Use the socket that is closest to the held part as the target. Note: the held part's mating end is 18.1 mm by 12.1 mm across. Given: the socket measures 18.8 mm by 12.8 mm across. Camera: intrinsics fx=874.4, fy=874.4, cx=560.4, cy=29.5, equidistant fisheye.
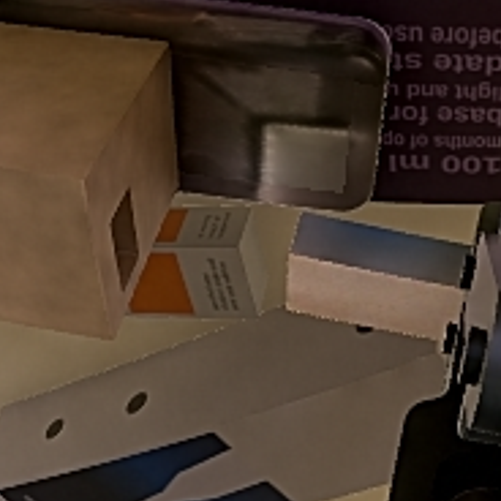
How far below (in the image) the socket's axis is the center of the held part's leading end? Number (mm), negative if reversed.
0
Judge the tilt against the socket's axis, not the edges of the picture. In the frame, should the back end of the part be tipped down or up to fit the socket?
up
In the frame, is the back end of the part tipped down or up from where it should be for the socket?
down
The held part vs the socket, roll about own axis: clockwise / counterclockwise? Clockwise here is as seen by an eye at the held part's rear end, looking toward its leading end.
Counterclockwise
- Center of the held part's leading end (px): (293, 260)
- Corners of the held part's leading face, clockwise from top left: (301, 208), (297, 267), (285, 310), (288, 253)
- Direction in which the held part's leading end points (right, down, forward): [-0.97, -0.21, -0.14]
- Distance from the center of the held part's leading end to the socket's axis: 0 mm
